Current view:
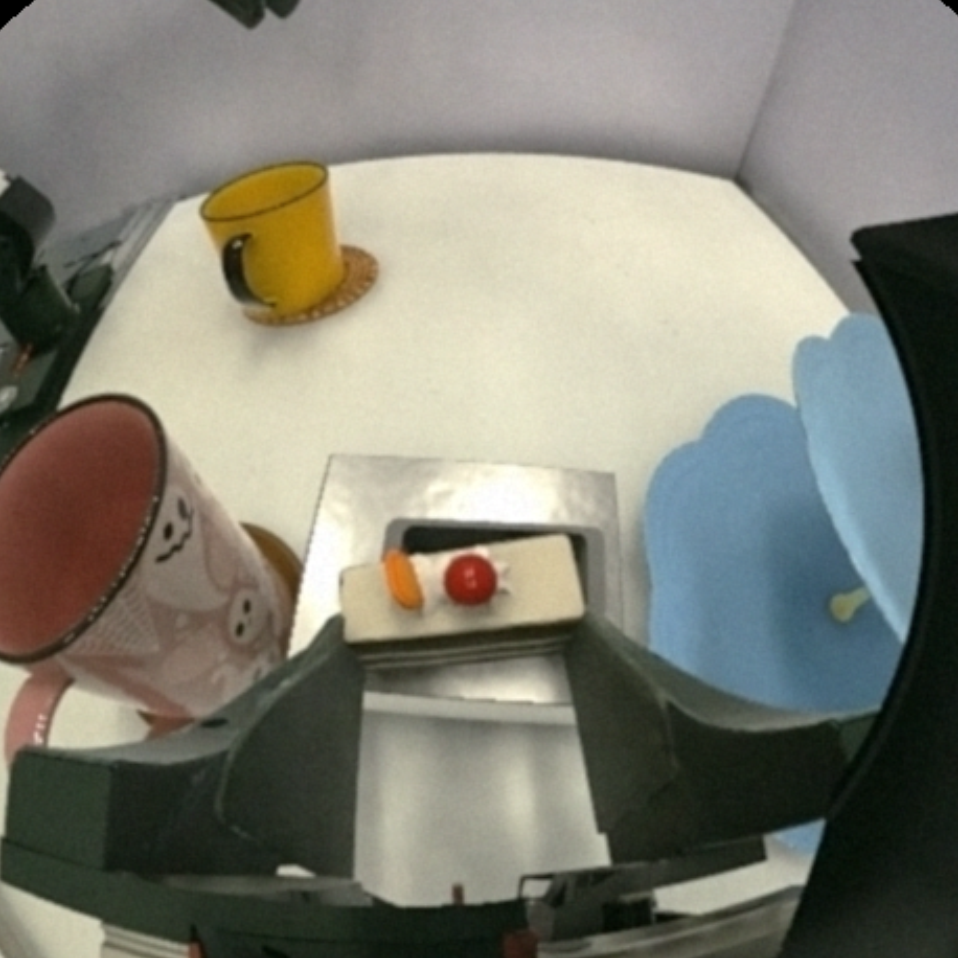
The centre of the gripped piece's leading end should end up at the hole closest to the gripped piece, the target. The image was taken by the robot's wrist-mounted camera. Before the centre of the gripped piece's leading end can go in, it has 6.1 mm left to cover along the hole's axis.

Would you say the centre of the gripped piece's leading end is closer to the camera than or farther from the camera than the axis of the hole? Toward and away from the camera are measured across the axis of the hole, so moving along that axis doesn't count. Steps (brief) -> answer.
Leading end at [459, 629], hole at [494, 565]
Gap along the axis ≈ 6.1 mm
Pushed straight in, it lands at [459, 634]
Its miss has a component of 70.8 px closer to the camera
Scale that way ≈ 2.69 px/mm
Offset = 70.8 / 2.69 = 26.3 mm
Answer: closer
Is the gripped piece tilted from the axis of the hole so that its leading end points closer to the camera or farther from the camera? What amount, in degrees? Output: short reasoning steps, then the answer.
Leading end at [459, 629]
50 mm back along its center line: [460, 564]
If it were straight, that would be at [455, 568]
The difference has a component of 4.4 px farther from the camera
At about 3.88 px/mm, that's 4.4 / 3.88 = 1.1 mm
Its top leans asin(1.1 / 50) = 1° that way, so its leading end points closer to the camera
Answer: closer, 1°
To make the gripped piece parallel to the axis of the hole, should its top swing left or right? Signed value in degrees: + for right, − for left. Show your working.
Leading end at [459, 629]
50 mm back along its center line: [460, 564]
If it were straight, that would be at [455, 568]
The difference has a component of 3.9 px right
At about 4.22 px/mm, that's 3.9 / 4.22 = 0.9 mm
Its top leans asin(0.9 / 50) = 1° that way, so its leading end points left
Answer: -1
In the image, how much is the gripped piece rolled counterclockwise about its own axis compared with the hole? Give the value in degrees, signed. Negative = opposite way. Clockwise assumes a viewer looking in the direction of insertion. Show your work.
Across its leading end, its midline runs from [362, 639] to [554, 617]
Matched to the hole, that would run from [363, 620] to [556, 635]
So it's rolled about 12° counterclockwise
Answer: 12
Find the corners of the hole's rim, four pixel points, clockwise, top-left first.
[404, 520], [587, 533], [588, 611], [393, 597]
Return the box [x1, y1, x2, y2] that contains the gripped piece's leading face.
[363, 583, 556, 673]
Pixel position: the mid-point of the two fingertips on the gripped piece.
[461, 597]
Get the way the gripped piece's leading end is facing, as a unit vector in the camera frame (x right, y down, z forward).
[-0.05, 0.41, 0.91]
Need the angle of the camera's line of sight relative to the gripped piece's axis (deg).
18°
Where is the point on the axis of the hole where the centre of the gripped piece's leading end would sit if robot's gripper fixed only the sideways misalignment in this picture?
[495, 557]
